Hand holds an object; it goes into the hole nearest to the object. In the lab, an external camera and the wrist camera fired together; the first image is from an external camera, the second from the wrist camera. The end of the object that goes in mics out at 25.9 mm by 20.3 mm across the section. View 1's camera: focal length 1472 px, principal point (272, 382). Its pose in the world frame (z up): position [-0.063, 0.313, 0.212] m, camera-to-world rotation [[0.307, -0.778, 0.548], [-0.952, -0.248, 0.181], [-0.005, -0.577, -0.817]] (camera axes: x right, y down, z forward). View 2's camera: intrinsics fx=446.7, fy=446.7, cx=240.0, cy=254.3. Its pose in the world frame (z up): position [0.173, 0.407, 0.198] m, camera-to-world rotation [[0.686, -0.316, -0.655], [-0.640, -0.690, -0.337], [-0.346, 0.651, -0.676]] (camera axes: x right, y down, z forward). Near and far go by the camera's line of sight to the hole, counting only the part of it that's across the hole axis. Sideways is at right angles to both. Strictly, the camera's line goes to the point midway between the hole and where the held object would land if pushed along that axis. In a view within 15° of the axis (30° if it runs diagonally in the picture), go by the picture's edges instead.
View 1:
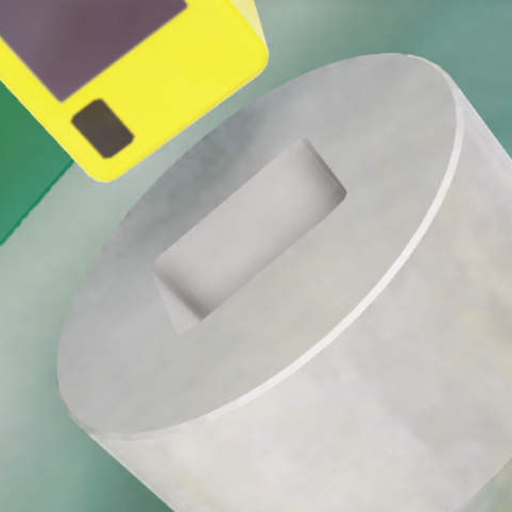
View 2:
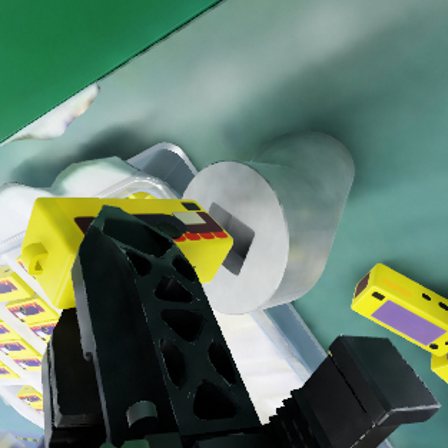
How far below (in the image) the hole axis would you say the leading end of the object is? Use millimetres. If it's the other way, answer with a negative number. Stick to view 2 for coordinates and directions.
0
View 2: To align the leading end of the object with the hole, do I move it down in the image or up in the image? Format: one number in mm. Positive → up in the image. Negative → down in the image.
0
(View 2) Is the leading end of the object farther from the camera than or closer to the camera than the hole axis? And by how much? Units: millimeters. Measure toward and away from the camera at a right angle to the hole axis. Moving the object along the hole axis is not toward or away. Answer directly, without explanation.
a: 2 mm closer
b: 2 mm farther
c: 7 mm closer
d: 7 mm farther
c
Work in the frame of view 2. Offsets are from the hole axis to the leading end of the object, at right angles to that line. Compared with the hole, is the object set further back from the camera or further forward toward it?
Further forward
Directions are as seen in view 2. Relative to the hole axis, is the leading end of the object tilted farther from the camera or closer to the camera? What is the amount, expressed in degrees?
1.5° farther
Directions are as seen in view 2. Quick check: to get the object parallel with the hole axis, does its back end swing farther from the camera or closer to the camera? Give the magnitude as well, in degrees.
1.5° farther
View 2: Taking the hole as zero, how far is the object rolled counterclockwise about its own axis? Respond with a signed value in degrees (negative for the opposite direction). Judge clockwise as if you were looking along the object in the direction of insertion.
-8.9
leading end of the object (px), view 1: (183, 95)
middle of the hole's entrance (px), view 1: (243, 232)
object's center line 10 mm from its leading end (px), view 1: (131, 33)
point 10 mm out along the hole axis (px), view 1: (194, 178)
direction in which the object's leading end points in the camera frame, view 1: [0.58, 0.63, 0.52]
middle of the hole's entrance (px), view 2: (224, 238)
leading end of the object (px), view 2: (204, 240)
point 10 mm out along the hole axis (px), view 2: (207, 240)
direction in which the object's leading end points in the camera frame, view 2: [0.65, -0.08, 0.76]
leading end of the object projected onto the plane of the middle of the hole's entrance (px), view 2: (236, 237)
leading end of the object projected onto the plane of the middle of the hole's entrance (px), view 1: (269, 194)
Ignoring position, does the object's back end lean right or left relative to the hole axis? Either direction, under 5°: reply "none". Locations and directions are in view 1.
none
